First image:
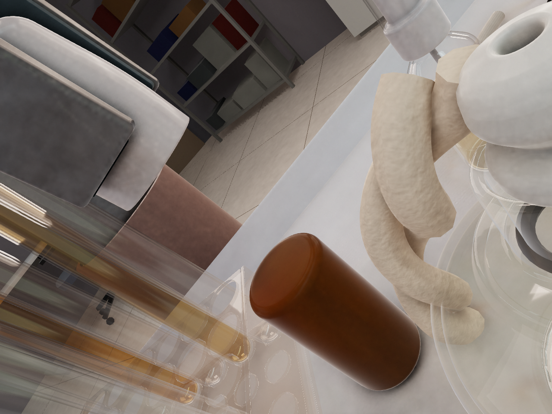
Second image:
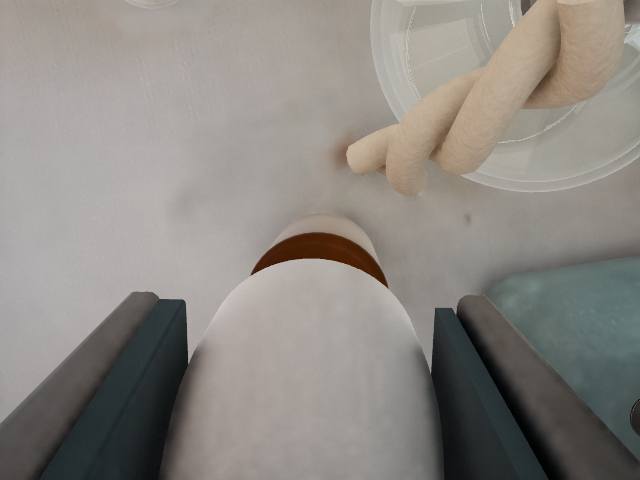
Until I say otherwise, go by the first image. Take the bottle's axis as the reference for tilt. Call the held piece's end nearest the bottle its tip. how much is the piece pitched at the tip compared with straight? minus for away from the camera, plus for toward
+2.8°

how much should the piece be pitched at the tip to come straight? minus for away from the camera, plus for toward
-2.8°

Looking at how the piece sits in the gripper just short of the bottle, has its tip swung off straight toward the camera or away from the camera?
Its tip has swung 2.8° toward the camera.

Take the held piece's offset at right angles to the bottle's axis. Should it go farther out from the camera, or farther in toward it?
Farther out from the camera, 1 mm.

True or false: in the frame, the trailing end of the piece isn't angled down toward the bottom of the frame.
False

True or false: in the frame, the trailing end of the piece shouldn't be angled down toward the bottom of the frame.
True

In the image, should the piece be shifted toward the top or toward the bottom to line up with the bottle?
Toward the bottom

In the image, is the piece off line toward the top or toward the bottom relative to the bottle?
Toward the top

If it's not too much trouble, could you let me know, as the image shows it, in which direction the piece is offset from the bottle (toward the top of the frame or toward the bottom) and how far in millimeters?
Toward the top of the frame, 3 mm
